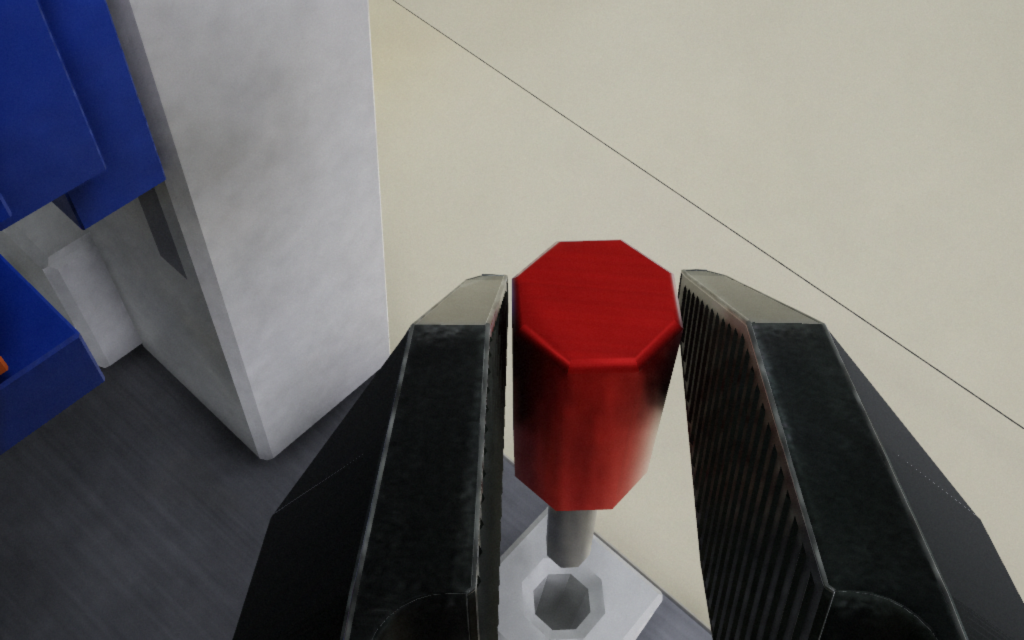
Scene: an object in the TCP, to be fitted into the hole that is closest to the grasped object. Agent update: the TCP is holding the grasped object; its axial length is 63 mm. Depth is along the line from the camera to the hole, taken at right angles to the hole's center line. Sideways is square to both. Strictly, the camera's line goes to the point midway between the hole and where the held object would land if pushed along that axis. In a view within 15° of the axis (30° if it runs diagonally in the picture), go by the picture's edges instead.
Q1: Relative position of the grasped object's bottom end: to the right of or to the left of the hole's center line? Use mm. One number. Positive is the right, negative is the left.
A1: -1.5
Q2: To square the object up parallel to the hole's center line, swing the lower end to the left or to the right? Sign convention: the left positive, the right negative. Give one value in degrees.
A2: 5
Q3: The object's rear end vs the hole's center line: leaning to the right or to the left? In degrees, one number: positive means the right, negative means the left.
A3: -5
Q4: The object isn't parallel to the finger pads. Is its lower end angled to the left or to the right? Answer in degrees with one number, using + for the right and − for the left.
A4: 0
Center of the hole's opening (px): (563, 597)
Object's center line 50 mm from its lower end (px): (587, 374)
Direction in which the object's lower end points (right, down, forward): [0.01, 0.59, 0.81]
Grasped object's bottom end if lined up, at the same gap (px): (576, 562)
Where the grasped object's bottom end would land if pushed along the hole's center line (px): (553, 594)
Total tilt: 5°
